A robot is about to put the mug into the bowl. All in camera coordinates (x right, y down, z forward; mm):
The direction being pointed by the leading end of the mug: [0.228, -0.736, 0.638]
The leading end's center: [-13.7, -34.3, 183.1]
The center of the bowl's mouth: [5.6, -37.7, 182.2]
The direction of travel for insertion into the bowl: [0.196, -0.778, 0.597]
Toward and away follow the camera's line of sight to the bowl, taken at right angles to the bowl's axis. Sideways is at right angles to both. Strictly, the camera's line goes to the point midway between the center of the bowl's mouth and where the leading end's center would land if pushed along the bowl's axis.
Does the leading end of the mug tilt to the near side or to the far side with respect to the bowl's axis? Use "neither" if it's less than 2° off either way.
far side
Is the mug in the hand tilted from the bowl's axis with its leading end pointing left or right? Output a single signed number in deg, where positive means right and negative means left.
3
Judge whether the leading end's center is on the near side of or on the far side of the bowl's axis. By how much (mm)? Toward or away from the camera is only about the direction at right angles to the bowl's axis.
far side, 7.3 mm
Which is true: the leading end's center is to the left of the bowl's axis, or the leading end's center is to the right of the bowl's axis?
left
